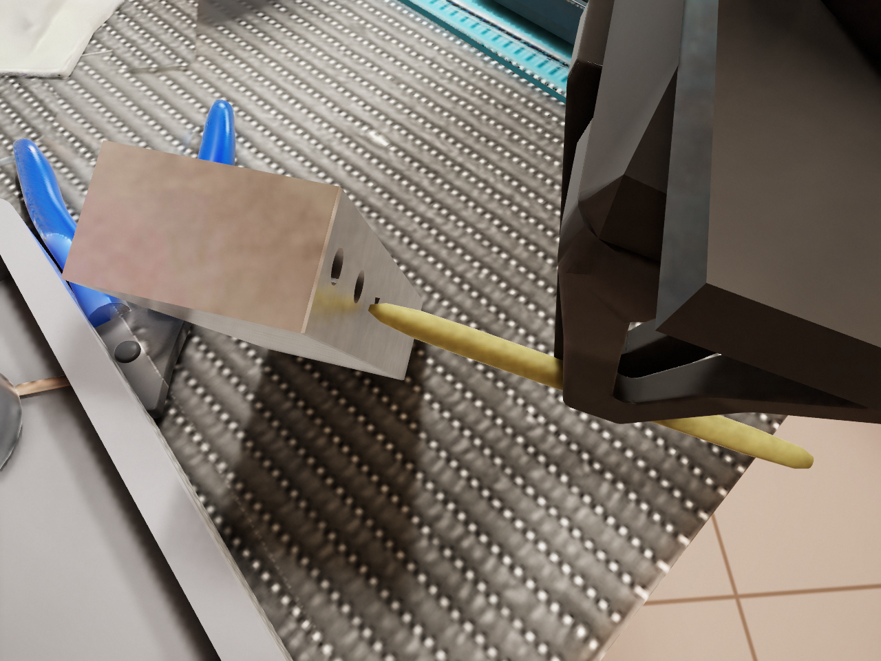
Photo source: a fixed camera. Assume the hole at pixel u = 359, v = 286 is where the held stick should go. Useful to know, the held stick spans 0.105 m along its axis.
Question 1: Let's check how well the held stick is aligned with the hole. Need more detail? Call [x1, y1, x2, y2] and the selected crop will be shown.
[290, 240, 460, 410]
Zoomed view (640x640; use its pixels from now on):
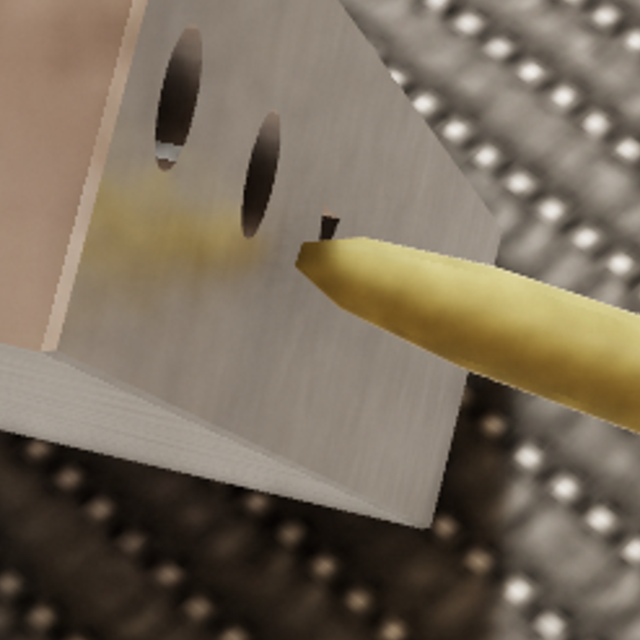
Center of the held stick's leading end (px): (298, 254)
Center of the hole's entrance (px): (261, 174)
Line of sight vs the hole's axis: 75°
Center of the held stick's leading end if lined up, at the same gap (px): (284, 179)
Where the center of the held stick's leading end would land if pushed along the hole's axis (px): (276, 249)
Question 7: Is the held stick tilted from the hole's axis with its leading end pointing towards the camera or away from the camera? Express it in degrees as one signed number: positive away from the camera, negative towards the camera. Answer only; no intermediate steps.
-14
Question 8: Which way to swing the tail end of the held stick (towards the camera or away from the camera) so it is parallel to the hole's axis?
Towards
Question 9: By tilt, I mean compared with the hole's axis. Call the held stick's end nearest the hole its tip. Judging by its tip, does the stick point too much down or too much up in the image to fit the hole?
up
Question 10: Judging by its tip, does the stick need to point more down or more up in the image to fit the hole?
down
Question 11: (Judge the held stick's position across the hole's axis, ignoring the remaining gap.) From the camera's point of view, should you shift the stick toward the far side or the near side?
The near side
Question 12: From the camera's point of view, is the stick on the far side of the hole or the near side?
The far side
